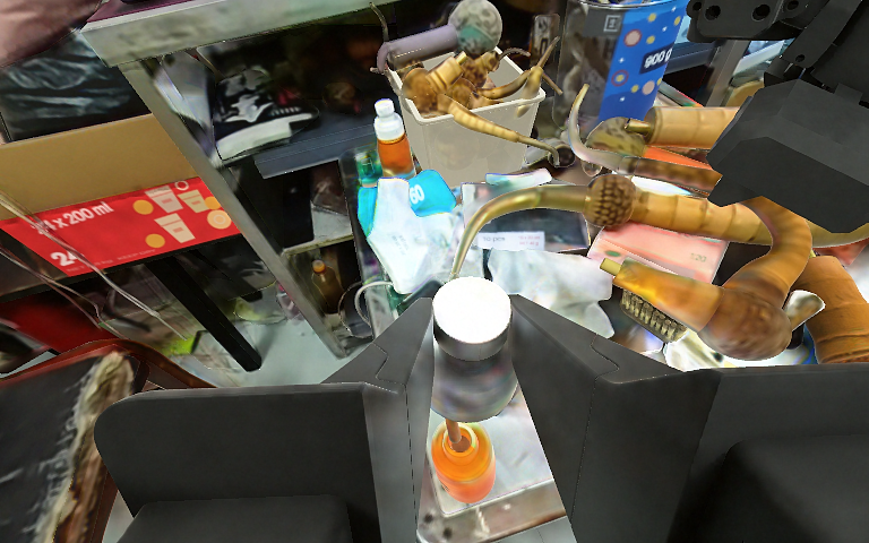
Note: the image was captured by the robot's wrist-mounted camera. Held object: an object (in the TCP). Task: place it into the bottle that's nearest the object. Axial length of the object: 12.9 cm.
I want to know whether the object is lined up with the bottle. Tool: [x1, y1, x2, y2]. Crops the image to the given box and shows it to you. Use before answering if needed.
[370, 390, 490, 510]
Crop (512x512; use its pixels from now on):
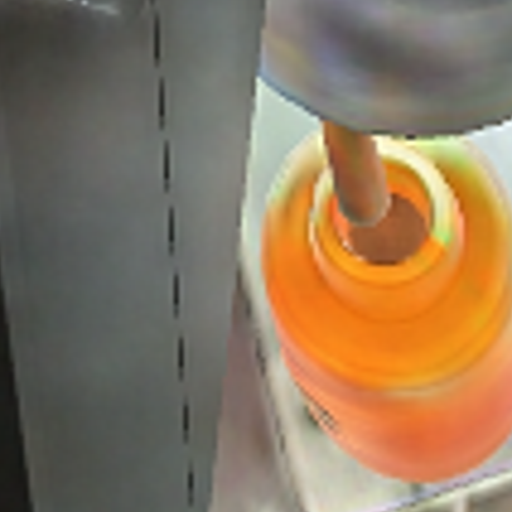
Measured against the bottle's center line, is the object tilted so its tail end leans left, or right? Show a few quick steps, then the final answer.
Lower end at (362,200)
50 mm back along its center line: (375,61)
If it were straight, that would be at (326,68)
The difference has a component of 48.0 px right
At about 9.6 px/mm, that's 48.0 / 9.6 = 5.0 mm
Its tail end leans asin(5.0 / 50) = 6° that way, so its lower end points left
Final answer: right
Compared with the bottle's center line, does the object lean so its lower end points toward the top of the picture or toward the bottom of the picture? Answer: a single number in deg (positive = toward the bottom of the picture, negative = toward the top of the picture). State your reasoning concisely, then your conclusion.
Lower end at (362,200)
50 mm back along its center line: (375,61)
If it were straight, that would be at (326,68)
The difference has a component of 5.4 px toward the top of the picture
At about 9.69 px/mm, that's 5.4 / 9.69 = 0.6 mm
Its tail end leans asin(0.6 / 50) = 1° that way, so its lower end points toward the bottom of the picture
Final answer: +1
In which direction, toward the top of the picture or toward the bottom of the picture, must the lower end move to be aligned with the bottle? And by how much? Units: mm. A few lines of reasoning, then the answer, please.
Lower end at (362,200), bottle at (381,208)
Gap along the axis ≈ 30.7 mm
Pushed straight in, it lands at (378,258)
Its miss has a component of 50.3 px toward the bottom of the picture
Scale that way ≈ 7.42 px/mm
Offset = 50.3 / 7.42 = 6.8 mm
Final answer: up, 6.8 mm
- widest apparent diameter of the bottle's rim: 106 px
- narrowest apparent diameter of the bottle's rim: 99 px
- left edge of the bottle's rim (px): (331,210)
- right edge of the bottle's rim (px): (432,206)
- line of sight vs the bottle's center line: 15 degrees
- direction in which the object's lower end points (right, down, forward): [0.02, 0.63, 0.77]
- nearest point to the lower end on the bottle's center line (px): (366,145)
